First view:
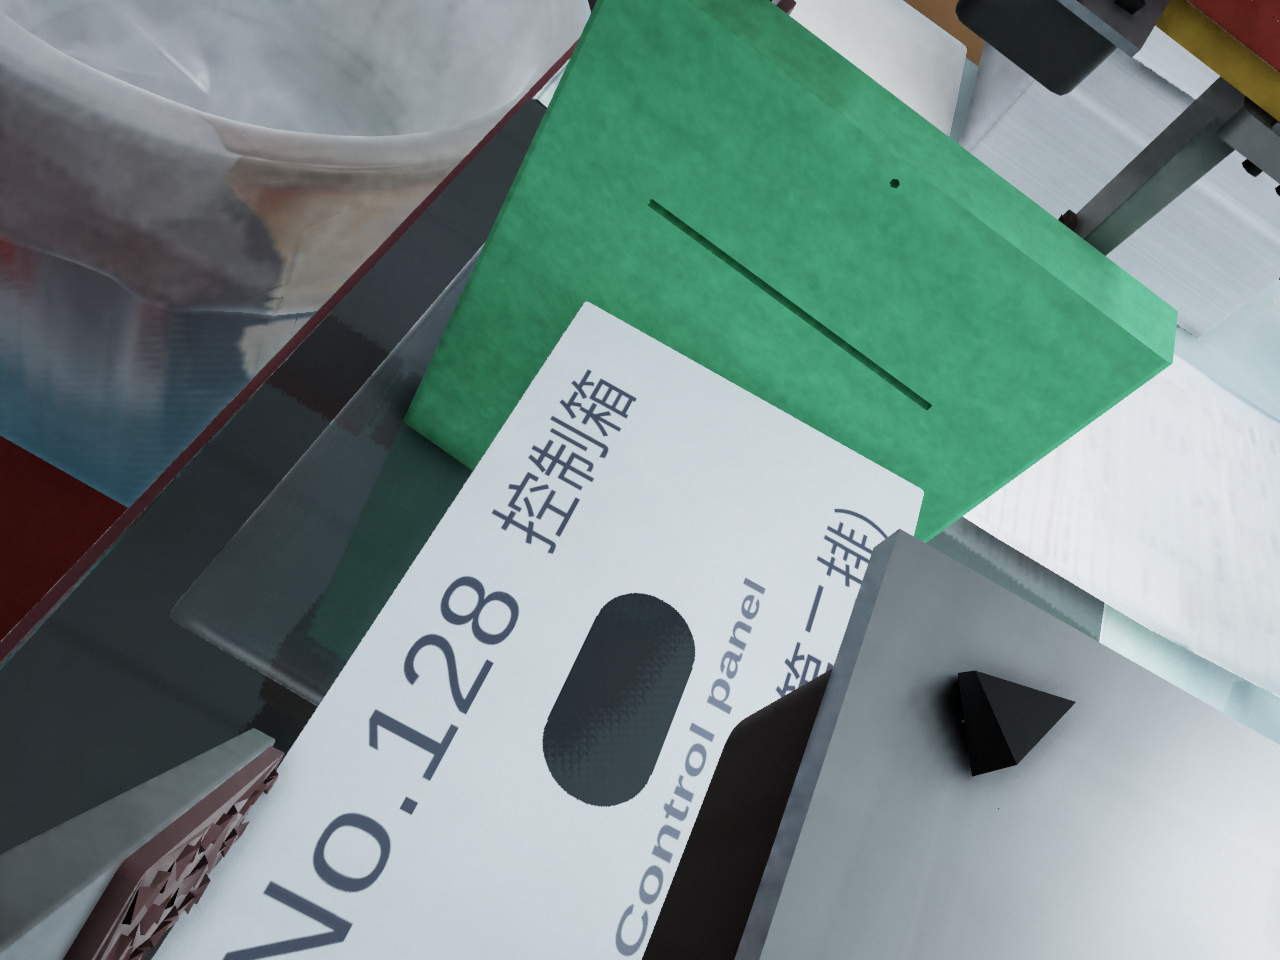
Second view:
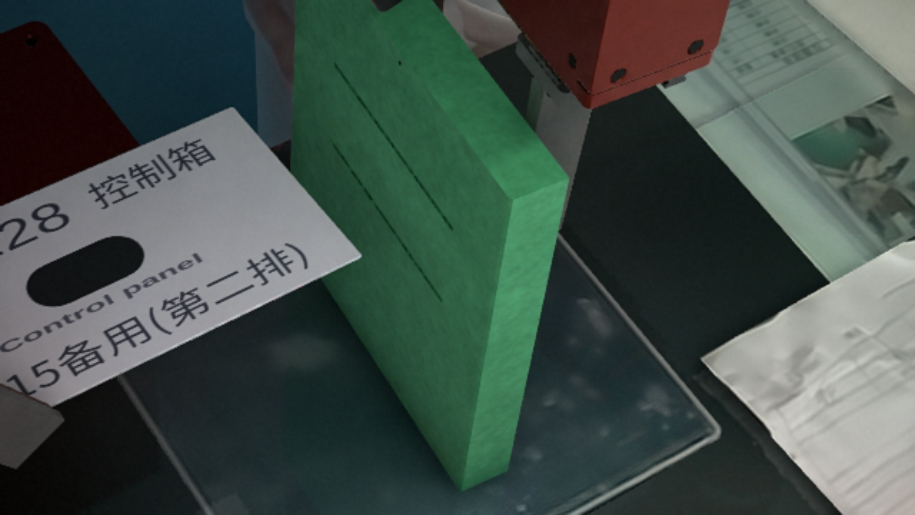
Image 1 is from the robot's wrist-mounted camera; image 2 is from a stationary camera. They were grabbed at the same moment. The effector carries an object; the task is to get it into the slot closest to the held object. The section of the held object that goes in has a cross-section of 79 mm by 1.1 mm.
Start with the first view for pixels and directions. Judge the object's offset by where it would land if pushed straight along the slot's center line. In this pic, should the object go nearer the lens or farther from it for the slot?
Farther
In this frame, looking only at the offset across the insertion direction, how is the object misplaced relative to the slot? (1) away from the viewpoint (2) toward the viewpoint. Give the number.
2
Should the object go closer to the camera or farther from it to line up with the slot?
Farther
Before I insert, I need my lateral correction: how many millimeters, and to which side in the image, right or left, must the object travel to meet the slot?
3.1 mm, left
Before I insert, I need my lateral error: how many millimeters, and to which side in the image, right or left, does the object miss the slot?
3.1 mm, right
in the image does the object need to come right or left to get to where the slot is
left
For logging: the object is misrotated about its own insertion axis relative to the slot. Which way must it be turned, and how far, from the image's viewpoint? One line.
clockwise 5 degrees
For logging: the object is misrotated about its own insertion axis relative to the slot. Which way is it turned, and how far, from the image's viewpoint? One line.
counterclockwise 5 degrees
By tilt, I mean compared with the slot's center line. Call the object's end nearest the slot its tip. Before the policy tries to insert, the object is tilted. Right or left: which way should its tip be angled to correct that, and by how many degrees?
Right, 4 degrees
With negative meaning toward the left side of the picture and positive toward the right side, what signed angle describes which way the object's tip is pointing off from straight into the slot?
-4°
